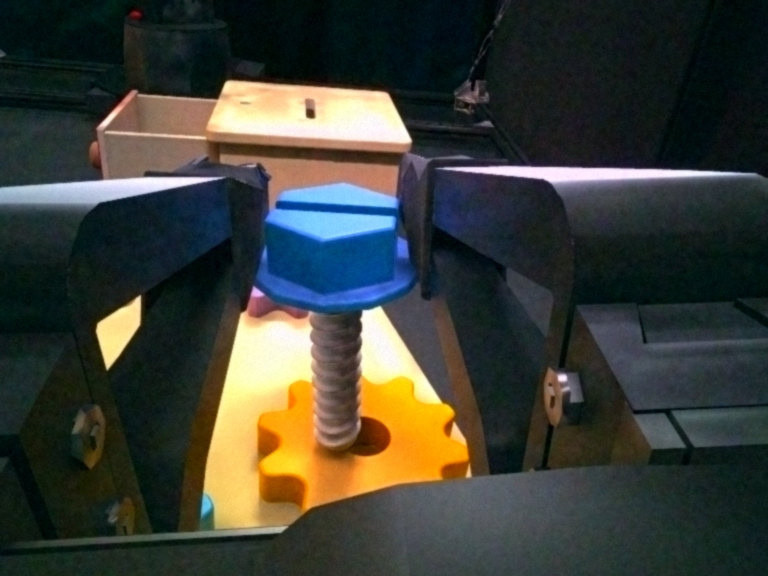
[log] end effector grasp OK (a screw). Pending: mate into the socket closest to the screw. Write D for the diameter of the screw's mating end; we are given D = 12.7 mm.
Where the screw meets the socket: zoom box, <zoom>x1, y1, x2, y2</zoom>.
<zoom>210, 230, 480, 500</zoom>
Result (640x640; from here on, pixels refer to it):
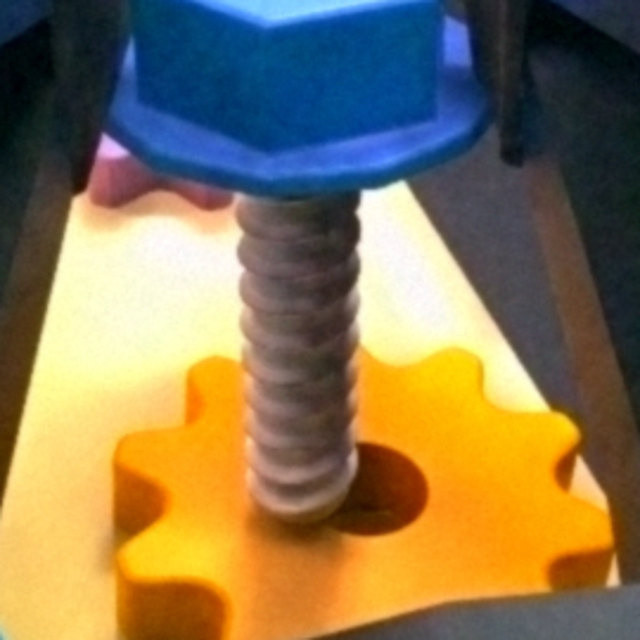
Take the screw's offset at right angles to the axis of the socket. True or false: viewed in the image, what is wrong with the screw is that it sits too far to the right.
False
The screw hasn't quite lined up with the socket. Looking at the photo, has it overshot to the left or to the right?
It has overshot to the left.
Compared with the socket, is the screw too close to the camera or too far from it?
Too close
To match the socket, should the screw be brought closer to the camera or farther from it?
Farther
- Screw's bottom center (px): (301, 484)
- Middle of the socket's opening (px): (364, 486)
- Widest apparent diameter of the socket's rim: 128 px
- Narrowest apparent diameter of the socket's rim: 91 px
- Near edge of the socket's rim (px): (360, 535)
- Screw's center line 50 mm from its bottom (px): (295, 47)
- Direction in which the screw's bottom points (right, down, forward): [-0.03, 0.86, 0.51]
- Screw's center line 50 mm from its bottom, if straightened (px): (338, 49)
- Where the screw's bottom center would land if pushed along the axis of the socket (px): (299, 506)
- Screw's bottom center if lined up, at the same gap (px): (366, 464)
